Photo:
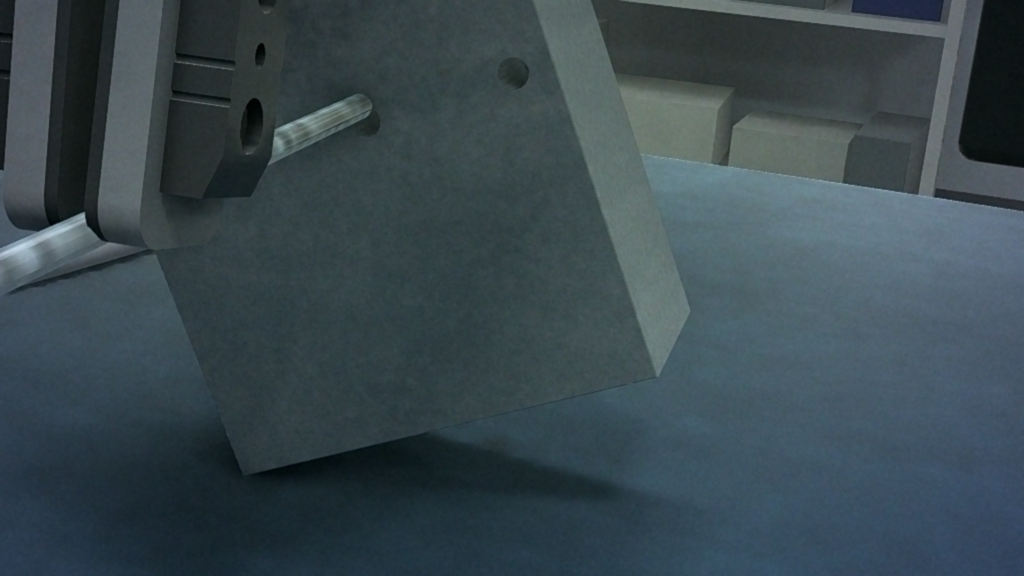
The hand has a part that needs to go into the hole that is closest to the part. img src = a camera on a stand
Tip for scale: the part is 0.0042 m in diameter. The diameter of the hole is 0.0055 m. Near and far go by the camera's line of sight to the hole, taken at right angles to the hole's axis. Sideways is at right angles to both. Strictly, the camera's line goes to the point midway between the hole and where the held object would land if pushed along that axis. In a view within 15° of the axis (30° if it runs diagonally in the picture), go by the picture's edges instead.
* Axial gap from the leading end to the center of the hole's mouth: 2.8 mm
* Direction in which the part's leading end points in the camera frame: [0.23, -0.27, 0.93]

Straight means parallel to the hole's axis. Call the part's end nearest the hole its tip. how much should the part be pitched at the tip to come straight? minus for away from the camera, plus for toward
+2°
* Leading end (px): (362, 105)
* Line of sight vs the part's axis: 21°
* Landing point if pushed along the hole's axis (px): (368, 102)
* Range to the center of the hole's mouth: 25.2 cm
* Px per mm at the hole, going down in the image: 5.7
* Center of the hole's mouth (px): (365, 121)

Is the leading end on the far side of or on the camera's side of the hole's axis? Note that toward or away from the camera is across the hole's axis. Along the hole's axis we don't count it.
Camera's side

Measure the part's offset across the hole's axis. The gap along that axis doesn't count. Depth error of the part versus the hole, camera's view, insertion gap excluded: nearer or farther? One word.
nearer
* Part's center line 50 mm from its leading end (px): (245, 158)
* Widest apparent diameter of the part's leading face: 25 px
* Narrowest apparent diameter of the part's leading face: 23 px
